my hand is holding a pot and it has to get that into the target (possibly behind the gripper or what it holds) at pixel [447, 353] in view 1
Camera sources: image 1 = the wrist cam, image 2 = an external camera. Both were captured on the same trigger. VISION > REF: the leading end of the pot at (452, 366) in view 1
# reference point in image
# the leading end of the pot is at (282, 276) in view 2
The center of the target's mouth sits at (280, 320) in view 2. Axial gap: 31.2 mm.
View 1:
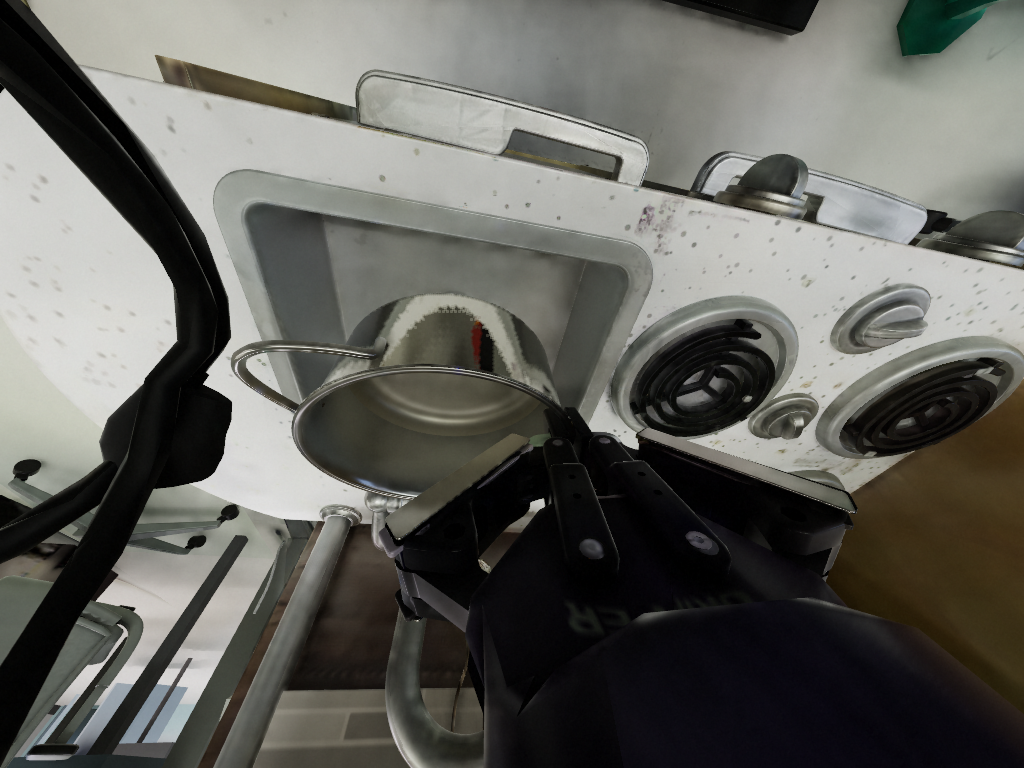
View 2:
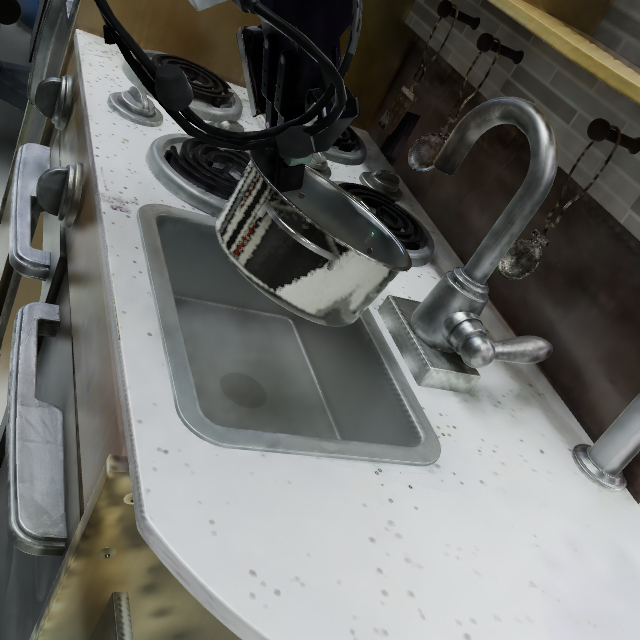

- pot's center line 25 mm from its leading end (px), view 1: (449, 398)
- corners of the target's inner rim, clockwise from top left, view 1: (234, 197), (637, 268), (566, 440), (306, 415)
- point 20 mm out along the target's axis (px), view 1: (442, 369)
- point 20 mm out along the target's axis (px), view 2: (292, 298)
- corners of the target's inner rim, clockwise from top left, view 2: (153, 210), (329, 253), (430, 449), (204, 424)
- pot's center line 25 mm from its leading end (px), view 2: (302, 248)
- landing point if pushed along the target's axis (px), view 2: (264, 310)
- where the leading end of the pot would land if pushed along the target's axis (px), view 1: (458, 341)
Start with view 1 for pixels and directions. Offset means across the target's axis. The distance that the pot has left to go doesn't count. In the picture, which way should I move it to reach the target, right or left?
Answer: left
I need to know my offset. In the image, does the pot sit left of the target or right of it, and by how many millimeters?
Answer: Right of it, 5.7 mm
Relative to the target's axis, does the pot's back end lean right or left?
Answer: right
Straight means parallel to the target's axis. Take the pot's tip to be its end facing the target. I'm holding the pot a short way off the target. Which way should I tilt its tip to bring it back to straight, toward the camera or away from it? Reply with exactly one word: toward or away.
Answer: away
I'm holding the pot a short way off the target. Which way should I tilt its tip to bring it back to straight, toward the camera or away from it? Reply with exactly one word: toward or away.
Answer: away
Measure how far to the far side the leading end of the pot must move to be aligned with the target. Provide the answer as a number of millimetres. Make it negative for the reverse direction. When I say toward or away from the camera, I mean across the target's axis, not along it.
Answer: +11.9
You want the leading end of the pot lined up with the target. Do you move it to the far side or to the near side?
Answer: far side
